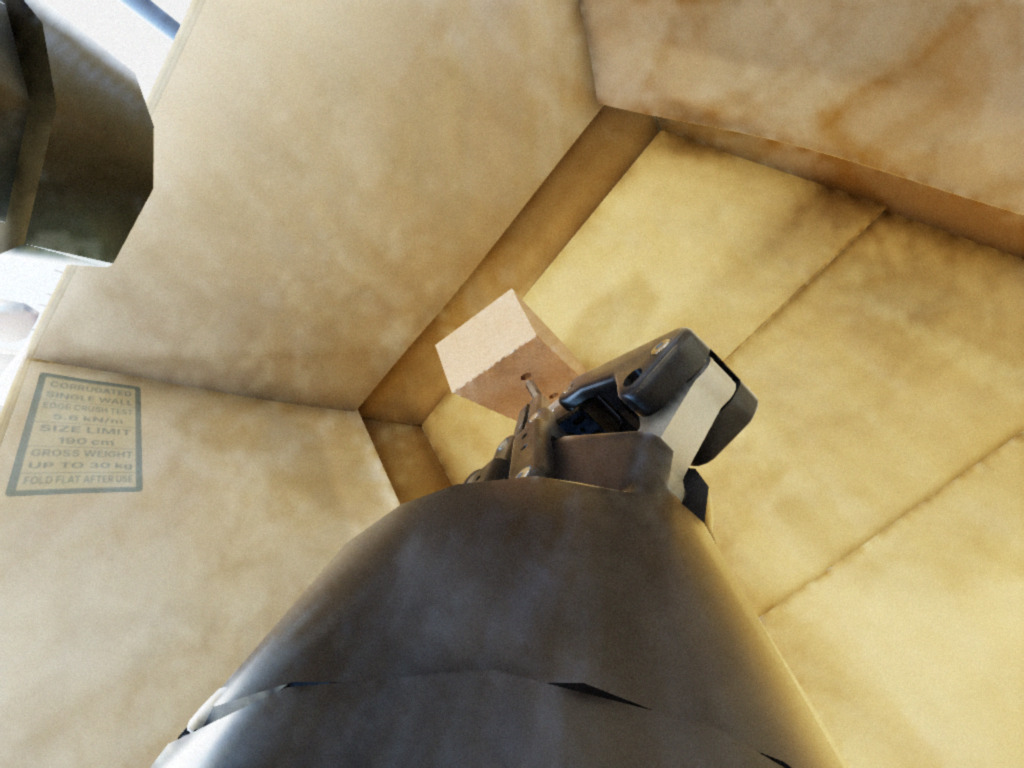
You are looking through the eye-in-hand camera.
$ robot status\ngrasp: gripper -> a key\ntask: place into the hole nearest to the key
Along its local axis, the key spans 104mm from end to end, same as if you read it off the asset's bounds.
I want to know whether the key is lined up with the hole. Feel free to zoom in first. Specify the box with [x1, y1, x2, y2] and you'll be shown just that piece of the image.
[480, 320, 580, 420]
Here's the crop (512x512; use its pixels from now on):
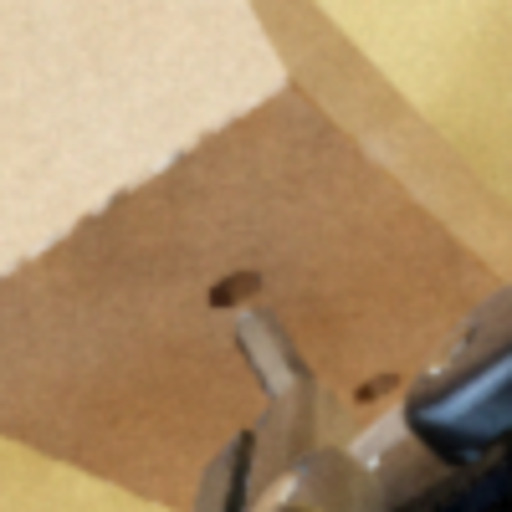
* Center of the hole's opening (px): [235, 289]
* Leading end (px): [252, 323]
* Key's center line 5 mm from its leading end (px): [272, 355]
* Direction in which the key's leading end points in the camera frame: [-0.39, -0.70, 0.60]
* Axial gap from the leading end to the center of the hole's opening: 2.3 mm
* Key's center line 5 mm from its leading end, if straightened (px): [270, 360]
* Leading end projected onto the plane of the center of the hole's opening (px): [244, 306]
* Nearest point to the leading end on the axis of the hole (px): [243, 306]
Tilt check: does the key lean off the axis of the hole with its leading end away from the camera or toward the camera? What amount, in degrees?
Unclear from this view: probably between 14 degrees toward and 14 degrees away. I'd look again from closer, or from another side.
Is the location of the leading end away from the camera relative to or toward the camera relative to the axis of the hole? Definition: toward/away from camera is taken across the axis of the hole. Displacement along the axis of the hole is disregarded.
Away
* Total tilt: 9 degrees
